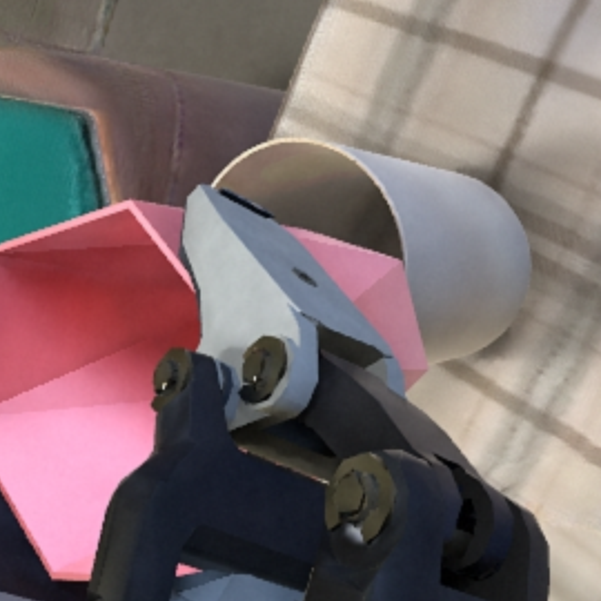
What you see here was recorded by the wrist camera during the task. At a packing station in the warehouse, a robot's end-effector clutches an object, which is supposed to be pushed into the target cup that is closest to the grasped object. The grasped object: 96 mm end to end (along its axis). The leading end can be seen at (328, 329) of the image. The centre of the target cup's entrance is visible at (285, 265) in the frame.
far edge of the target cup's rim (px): (189, 272)
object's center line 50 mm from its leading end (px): (228, 359)
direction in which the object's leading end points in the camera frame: [0.63, -0.05, 0.77]
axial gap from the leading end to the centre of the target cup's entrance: 4.8 mm
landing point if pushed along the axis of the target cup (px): (337, 329)

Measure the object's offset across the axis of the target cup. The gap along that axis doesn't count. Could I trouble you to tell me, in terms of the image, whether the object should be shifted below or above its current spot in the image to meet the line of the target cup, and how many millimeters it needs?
Above, 18.0 mm

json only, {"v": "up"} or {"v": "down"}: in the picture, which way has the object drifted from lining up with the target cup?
{"v": "down"}

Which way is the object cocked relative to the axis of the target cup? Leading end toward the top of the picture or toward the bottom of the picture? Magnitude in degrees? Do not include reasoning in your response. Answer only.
up, 5°

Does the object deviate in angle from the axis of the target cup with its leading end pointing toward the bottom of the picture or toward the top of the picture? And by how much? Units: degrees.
up, 5°

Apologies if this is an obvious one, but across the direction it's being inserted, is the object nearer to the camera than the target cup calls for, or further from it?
nearer

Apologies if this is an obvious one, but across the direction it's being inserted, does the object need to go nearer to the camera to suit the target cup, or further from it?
further

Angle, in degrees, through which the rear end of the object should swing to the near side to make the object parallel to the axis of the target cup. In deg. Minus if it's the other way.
-5

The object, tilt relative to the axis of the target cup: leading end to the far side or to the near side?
far side
